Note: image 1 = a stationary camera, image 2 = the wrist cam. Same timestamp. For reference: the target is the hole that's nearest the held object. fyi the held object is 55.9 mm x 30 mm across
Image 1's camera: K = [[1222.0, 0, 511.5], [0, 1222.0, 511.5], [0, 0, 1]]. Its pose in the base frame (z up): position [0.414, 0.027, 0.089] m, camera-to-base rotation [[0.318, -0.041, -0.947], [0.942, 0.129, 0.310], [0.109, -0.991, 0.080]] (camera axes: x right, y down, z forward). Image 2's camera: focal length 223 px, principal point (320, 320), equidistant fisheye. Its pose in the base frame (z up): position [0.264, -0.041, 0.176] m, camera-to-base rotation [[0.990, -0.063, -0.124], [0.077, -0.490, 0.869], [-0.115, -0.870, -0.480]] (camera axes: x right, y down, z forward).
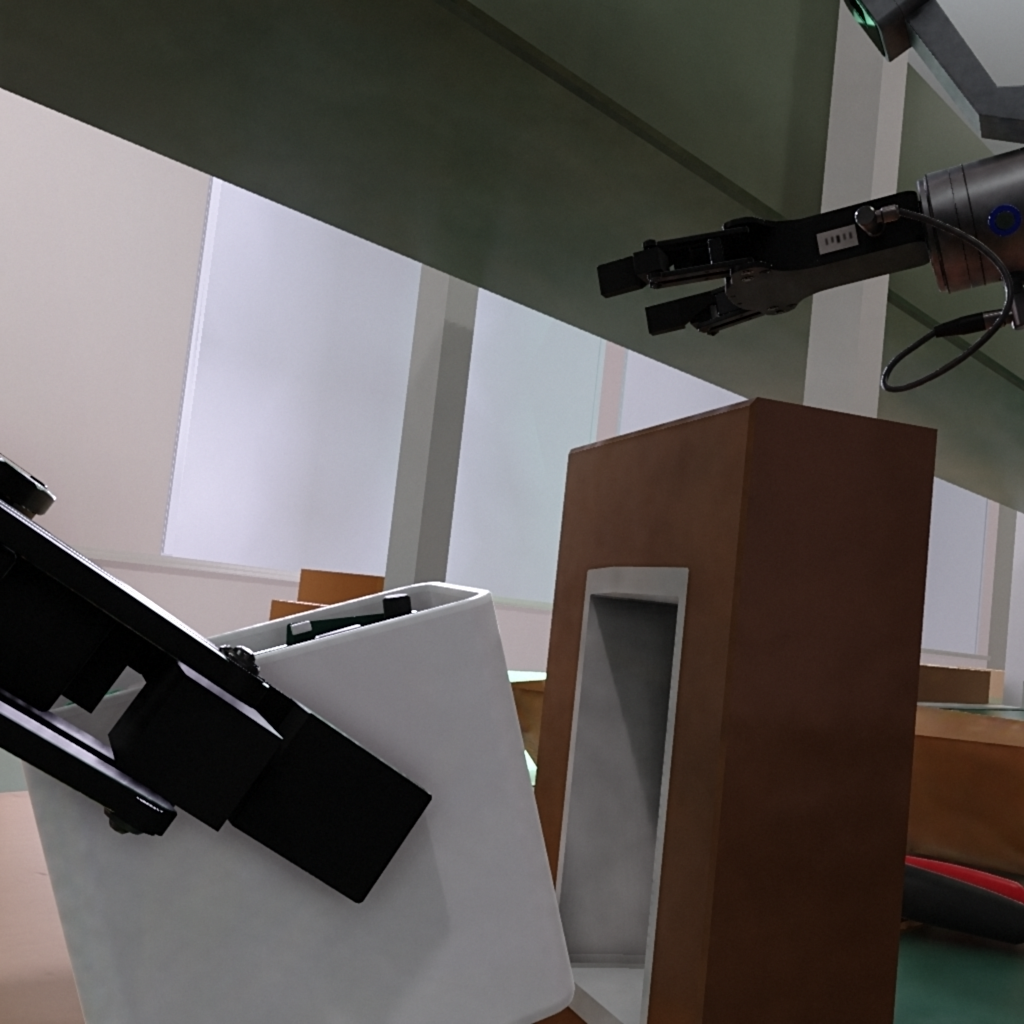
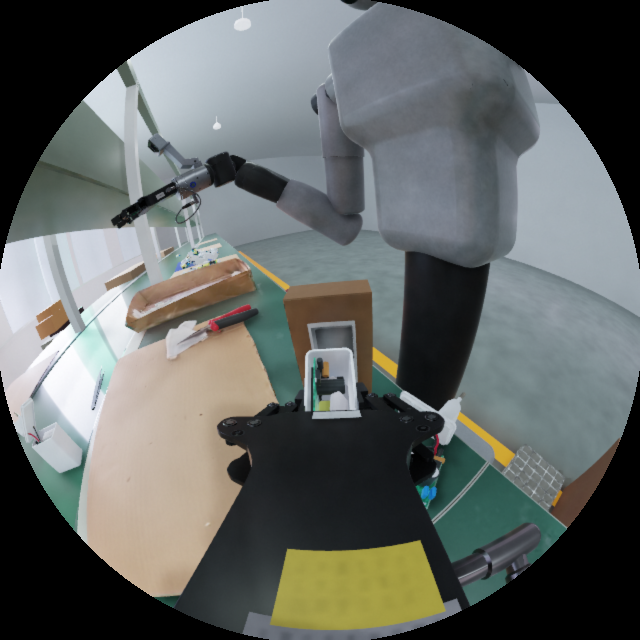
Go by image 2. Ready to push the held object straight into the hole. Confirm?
No. Tilt the held object's back end 5° left and 20° to the near side, pivoting on its leading end. Twist it 3° counterclockwise, as seen from its back end. Shift the held object 2.7 mm right. Then push it straight in.

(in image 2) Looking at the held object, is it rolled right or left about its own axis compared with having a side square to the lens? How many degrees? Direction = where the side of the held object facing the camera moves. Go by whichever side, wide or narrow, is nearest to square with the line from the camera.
Left, 2°
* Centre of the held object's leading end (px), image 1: (504, 777)
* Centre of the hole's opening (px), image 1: (611, 791)
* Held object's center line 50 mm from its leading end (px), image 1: (141, 896)
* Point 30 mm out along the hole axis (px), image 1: (407, 778)
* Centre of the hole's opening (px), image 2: (334, 356)
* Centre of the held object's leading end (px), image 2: (330, 368)
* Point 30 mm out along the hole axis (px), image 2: (333, 383)
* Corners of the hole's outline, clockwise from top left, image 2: (310, 327), (352, 324), (355, 380), (320, 382)
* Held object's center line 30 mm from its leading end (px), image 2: (332, 406)
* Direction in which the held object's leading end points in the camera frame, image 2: [-0.01, -0.76, 0.65]
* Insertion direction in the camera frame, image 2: [0.08, -0.49, 0.87]
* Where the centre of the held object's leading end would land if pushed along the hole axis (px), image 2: (331, 356)
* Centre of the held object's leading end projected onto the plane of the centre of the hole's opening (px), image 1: (605, 784)
